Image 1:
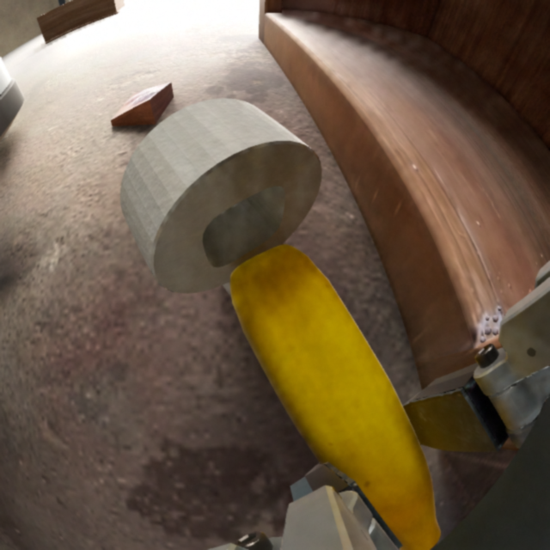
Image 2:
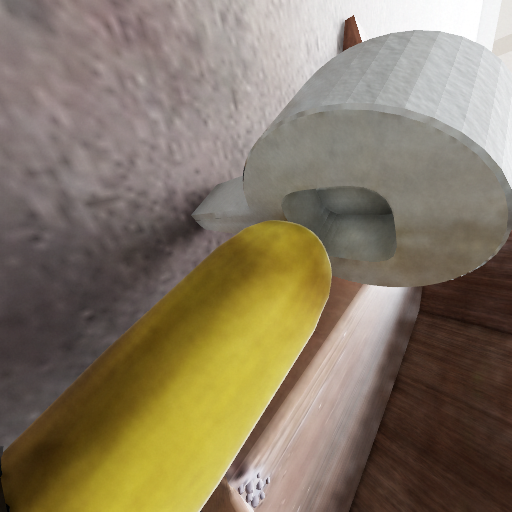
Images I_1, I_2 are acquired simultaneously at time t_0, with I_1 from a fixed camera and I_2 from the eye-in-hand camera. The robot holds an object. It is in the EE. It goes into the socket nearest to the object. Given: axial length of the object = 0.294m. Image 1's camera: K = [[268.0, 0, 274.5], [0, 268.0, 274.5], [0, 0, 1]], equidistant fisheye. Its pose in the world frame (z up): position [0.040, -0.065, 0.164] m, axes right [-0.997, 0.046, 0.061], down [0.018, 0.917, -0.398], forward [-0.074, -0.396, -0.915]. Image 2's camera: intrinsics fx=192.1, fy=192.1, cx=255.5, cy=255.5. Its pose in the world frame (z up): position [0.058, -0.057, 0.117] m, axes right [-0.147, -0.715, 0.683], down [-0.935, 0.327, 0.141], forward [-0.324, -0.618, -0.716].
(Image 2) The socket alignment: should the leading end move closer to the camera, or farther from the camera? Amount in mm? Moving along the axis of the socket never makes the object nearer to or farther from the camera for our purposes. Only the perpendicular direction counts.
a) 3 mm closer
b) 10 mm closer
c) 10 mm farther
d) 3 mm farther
a
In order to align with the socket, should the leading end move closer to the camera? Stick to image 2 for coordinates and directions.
Yes
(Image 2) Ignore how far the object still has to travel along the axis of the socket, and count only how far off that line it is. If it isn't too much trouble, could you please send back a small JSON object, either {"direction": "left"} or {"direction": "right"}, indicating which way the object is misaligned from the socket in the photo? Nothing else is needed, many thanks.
{"direction": "left"}
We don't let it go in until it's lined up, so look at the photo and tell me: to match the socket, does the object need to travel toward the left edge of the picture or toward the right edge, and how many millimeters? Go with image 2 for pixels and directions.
Toward the right edge, 7 mm
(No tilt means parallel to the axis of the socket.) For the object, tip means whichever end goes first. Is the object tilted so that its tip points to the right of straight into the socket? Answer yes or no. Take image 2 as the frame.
yes
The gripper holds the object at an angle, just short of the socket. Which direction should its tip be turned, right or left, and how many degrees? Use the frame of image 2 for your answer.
Left, 9.5 degrees
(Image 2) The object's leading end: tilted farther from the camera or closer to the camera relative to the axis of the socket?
Farther
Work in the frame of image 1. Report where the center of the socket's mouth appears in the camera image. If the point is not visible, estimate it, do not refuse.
[246, 229]
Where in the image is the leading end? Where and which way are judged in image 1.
[258, 262]
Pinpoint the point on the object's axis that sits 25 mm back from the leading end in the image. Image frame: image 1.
[294, 326]
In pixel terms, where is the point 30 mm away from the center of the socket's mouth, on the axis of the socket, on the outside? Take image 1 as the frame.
[303, 299]
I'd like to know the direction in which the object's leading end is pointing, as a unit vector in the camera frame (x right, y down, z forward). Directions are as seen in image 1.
[-0.49, -0.85, 0.21]
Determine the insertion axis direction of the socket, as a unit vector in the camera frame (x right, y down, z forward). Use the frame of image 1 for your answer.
[-0.60, -0.75, 0.28]
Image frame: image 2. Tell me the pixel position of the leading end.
[298, 246]
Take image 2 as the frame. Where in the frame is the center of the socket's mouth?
[333, 229]
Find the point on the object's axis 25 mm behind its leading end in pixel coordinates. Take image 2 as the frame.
[246, 307]
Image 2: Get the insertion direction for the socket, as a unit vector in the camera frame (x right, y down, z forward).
[0.51, -0.80, 0.33]
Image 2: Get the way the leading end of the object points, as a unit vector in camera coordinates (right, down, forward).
[0.64, -0.70, 0.31]
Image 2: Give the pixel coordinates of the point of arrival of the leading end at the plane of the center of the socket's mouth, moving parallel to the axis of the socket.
[309, 224]
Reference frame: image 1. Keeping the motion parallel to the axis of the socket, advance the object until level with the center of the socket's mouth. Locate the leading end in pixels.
[243, 244]
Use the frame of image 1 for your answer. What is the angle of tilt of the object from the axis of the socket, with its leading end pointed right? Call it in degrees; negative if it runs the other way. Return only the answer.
8.6
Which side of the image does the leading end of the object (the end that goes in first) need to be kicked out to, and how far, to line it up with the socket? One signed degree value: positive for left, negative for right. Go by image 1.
8.6°
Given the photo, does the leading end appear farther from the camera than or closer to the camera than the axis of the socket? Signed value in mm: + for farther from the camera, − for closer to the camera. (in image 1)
7
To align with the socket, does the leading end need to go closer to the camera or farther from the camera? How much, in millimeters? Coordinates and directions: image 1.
7 mm closer
